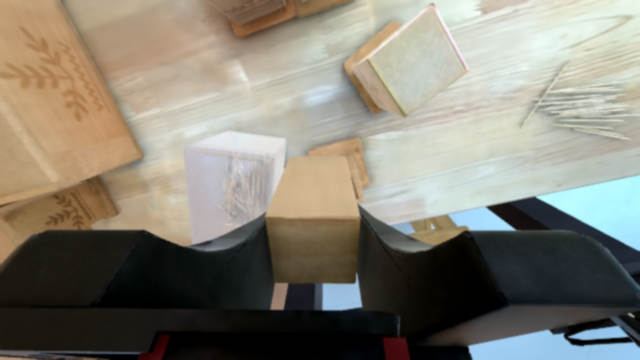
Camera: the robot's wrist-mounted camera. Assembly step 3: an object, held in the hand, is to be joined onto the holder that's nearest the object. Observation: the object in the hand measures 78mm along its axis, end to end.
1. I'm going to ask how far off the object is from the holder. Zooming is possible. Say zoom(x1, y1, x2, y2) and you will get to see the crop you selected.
zoom(190, 70, 390, 270)
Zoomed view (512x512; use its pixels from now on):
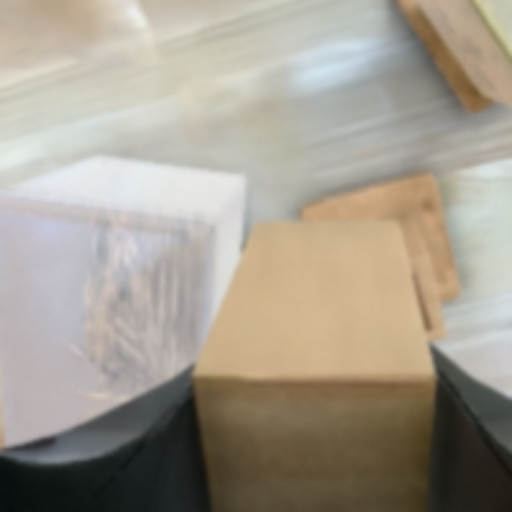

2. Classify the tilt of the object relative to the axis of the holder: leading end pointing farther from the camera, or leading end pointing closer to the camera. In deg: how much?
3 degrees closer

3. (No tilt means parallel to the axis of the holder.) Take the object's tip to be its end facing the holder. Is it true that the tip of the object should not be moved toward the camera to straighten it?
Yes

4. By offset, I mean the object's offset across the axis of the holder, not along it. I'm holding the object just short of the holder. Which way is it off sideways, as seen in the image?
Left.

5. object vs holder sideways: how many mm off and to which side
19 mm, left

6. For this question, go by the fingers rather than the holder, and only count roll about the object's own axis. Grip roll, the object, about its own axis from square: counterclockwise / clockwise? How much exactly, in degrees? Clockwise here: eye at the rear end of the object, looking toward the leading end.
1 degree counterclockwise

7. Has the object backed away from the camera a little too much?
No

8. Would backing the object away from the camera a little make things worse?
No

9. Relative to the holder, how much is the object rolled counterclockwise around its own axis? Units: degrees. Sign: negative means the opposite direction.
-15

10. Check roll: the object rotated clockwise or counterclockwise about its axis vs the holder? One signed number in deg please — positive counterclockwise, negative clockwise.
-15

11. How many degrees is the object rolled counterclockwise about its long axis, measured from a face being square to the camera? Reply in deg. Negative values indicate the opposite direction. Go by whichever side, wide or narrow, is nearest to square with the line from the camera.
4

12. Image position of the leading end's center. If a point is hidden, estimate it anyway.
(328, 286)

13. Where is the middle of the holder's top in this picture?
(391, 309)

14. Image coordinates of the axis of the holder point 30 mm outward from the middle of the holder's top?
(399, 355)

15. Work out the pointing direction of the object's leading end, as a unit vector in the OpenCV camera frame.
[0.02, -0.43, 0.90]

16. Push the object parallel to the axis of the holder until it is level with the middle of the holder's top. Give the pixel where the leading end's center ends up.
(328, 276)

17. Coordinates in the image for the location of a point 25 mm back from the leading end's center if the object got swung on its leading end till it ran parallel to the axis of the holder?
(325, 322)

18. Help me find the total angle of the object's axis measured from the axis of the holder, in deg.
3
